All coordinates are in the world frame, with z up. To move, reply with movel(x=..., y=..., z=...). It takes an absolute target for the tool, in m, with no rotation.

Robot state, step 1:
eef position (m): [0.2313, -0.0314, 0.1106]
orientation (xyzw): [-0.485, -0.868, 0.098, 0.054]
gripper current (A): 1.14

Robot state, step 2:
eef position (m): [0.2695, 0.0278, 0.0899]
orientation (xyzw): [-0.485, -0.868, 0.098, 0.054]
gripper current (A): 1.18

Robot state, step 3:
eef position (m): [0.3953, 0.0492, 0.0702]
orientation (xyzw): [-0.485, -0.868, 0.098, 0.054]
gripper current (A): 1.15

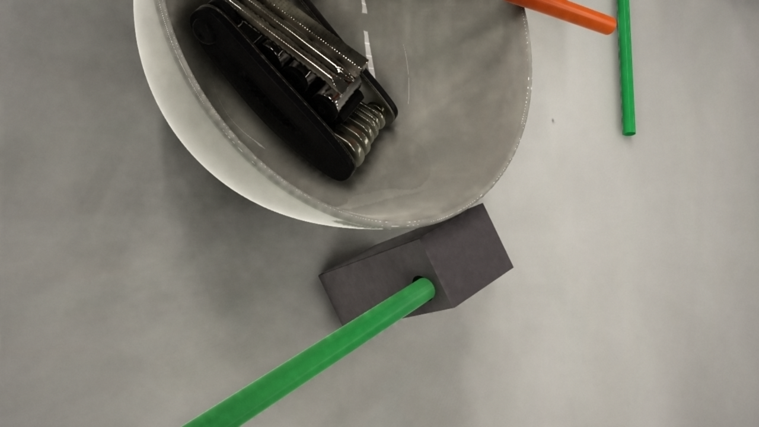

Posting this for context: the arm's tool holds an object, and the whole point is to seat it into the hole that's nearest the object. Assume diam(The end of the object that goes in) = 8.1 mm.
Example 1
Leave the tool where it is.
movel(x=0.3953, y=0.0492, z=0.0702)

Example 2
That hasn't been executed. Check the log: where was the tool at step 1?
[0.2313, -0.0314, 0.1106]

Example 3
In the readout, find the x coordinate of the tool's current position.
0.3953
